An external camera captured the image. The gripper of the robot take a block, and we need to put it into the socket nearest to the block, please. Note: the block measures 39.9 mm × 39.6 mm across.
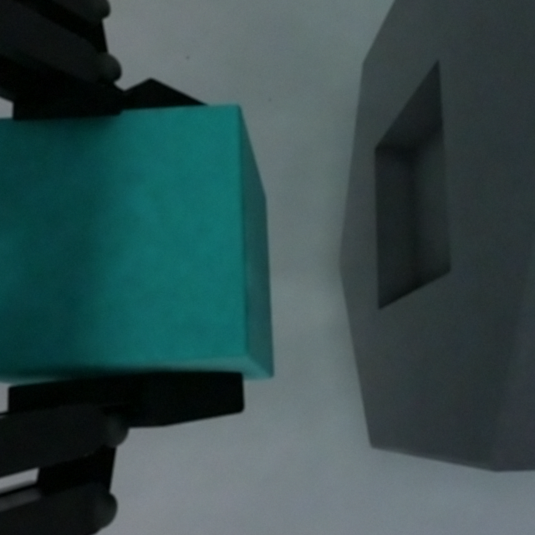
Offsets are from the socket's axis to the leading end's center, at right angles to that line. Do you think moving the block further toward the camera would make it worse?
Yes

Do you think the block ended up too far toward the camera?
Yes

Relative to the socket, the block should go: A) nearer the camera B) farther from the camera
B

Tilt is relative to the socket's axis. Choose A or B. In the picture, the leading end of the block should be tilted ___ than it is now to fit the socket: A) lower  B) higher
A

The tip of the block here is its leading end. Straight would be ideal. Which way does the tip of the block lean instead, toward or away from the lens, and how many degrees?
Toward the lens, 11°

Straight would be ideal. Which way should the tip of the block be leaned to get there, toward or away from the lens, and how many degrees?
Away from the lens, 11°

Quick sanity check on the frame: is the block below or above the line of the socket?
Below
